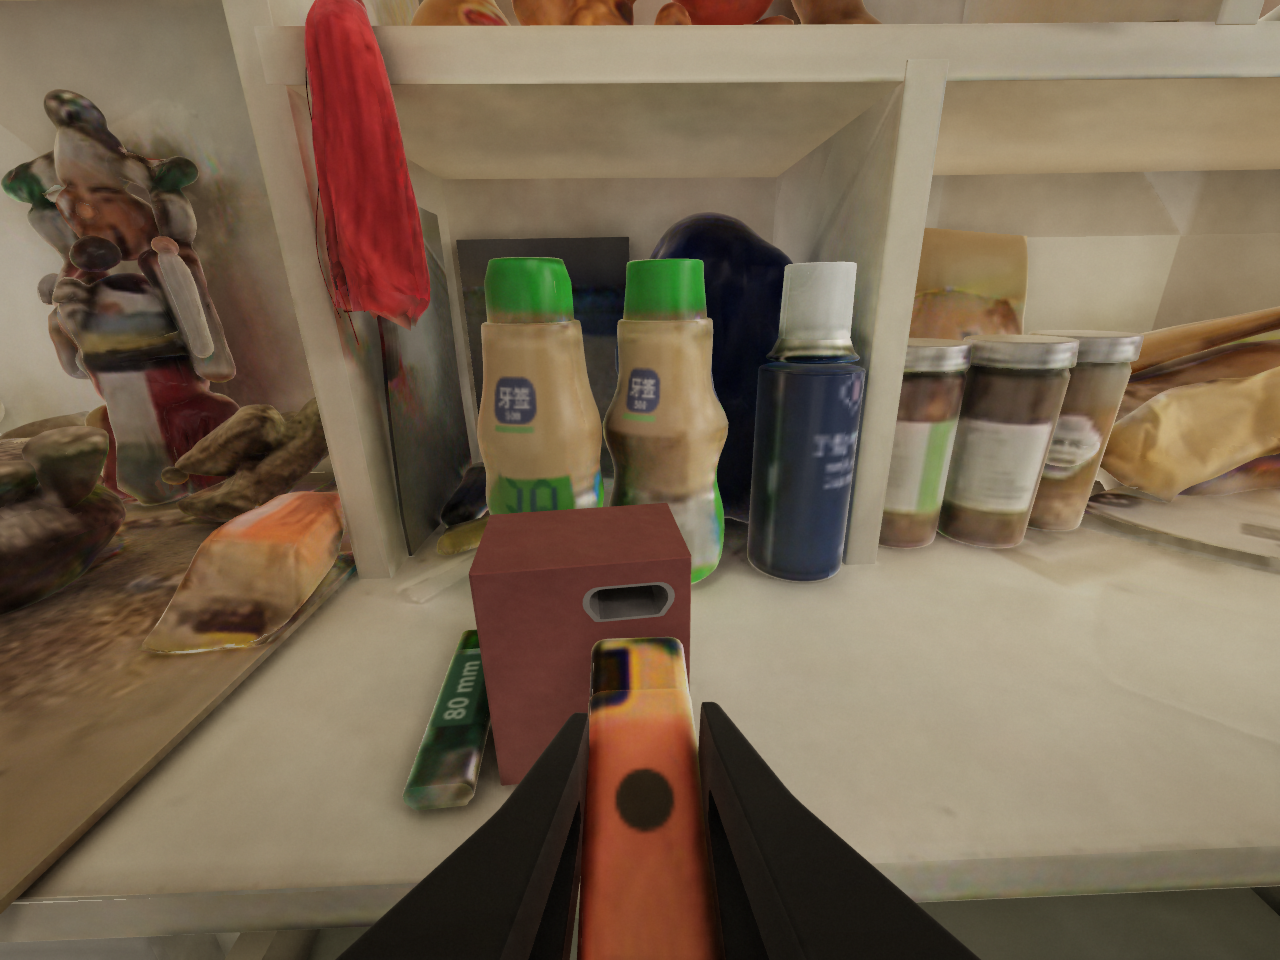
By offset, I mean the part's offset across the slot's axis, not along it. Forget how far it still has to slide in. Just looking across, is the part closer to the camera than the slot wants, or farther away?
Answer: closer
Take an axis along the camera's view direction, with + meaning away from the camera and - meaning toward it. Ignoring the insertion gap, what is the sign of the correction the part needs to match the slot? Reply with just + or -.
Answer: +
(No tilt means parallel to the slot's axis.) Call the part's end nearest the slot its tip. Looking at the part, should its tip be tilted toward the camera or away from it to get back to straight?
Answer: away
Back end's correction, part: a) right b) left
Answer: a
